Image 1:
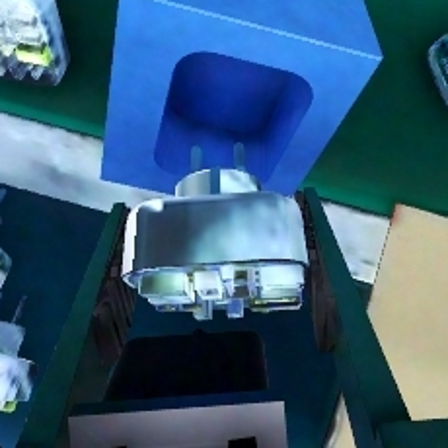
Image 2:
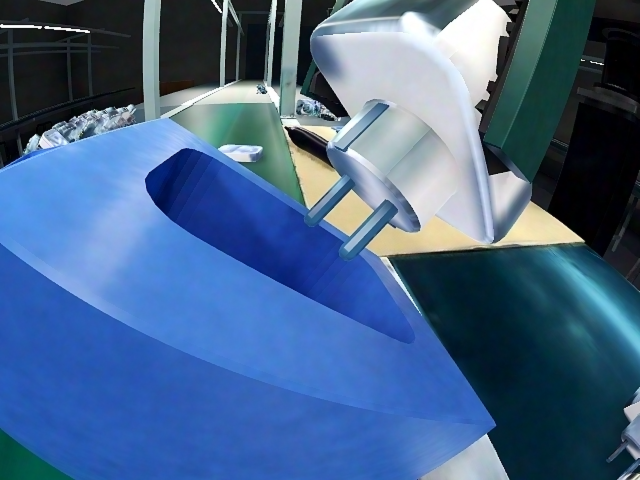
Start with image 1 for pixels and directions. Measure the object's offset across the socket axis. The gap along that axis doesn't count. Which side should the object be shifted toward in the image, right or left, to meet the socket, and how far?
Right, 3.3 mm

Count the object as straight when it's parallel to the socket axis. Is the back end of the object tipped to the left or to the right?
right

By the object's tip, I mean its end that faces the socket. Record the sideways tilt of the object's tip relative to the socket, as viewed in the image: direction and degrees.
Left, 8°

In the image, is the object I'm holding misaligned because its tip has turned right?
No

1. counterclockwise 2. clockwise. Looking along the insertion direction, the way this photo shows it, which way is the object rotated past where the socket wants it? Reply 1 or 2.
1

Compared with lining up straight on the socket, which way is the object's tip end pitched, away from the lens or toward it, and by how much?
Toward the lens, 12°

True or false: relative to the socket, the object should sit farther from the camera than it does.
False

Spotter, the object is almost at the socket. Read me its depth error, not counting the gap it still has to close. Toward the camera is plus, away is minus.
-5.4 mm
